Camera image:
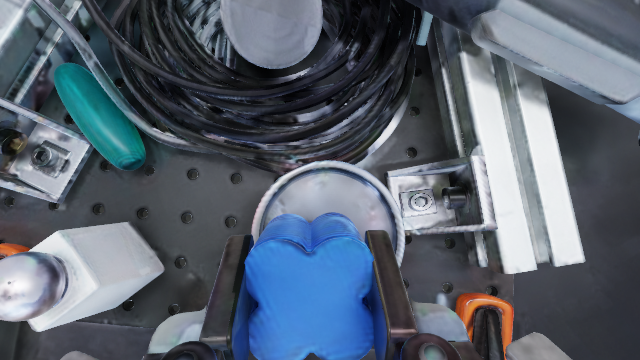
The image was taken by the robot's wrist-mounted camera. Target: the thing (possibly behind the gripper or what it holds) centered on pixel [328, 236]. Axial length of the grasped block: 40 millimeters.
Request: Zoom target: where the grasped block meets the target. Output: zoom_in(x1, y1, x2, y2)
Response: zoom_in(130, 50, 440, 360)
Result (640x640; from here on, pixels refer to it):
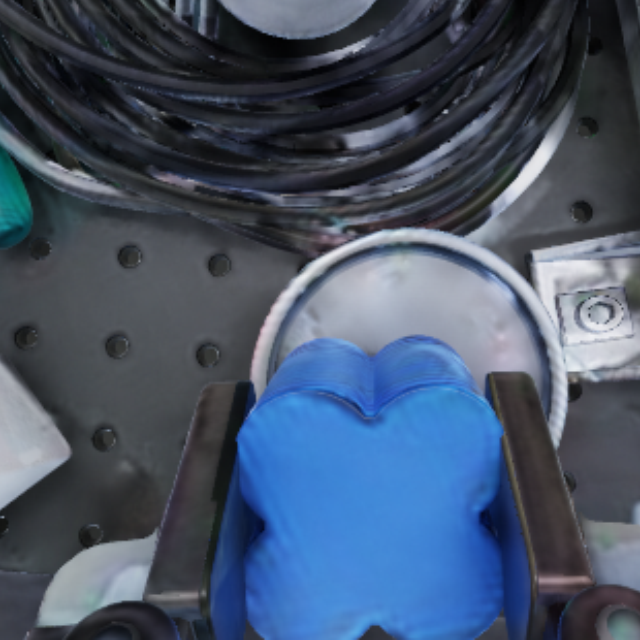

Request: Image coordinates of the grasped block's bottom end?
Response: (373, 431)

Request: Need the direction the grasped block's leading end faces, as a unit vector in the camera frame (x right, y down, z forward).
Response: [-0.02, -0.07, 1.00]

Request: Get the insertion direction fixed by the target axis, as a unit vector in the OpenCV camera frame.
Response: [-0.03, 0.11, 0.99]

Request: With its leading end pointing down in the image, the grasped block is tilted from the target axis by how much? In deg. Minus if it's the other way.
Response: -10

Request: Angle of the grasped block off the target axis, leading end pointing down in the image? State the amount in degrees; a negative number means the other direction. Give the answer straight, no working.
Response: -10

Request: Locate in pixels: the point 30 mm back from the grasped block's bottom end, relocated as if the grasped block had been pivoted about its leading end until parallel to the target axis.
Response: (373, 456)

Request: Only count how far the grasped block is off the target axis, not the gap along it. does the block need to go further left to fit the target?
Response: no

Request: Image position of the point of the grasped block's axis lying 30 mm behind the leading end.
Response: (373, 493)

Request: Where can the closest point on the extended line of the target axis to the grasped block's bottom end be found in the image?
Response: (411, 387)

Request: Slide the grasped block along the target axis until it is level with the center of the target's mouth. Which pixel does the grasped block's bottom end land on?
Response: (373, 427)

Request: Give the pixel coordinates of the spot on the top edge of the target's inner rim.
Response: (409, 243)

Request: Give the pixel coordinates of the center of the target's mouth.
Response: (409, 385)

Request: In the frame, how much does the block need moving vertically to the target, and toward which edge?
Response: 8.3 mm, toward the top edge

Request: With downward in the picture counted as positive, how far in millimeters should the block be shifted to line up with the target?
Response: -8.3 mm
